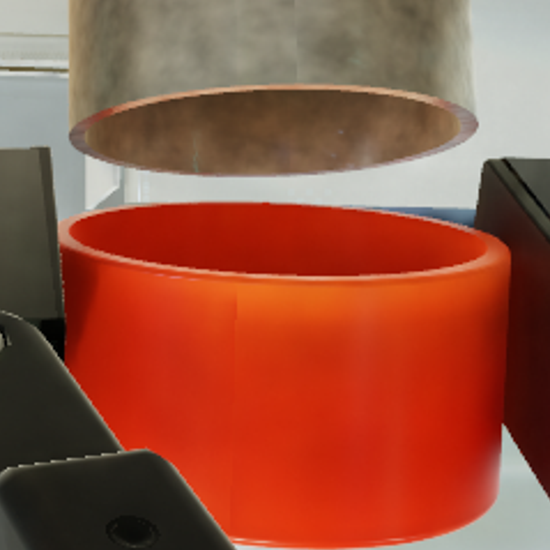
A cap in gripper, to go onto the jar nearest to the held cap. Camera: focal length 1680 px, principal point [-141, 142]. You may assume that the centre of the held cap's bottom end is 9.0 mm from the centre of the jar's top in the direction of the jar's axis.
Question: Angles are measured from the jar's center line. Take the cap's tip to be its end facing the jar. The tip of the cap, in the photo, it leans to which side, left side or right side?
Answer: right
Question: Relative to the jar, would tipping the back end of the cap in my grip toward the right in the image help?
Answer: Yes
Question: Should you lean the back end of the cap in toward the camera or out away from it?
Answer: toward
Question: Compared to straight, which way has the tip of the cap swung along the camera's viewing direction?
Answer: Toward the camera
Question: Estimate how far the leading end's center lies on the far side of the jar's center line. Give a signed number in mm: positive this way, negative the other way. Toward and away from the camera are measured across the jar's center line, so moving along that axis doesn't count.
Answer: 3.0
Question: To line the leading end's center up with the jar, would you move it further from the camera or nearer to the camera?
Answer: Nearer
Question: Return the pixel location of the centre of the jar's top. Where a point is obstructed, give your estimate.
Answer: [268, 136]
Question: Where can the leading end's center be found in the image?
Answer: [271, 235]
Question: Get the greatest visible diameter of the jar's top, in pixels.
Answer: 410 px
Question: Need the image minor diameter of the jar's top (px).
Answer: 92 px
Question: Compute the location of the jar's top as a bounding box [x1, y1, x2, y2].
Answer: [68, 84, 477, 177]
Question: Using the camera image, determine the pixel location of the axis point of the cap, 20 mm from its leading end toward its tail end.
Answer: [265, 438]
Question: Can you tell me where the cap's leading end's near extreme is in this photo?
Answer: [267, 279]
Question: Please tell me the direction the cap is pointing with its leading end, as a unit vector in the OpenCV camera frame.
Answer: [0.00, -0.99, -0.12]
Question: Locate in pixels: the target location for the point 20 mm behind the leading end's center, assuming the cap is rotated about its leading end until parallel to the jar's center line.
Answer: [278, 448]
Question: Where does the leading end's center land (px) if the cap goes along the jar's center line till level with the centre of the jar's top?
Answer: [268, 143]
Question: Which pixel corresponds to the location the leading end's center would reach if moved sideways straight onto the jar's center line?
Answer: [271, 229]
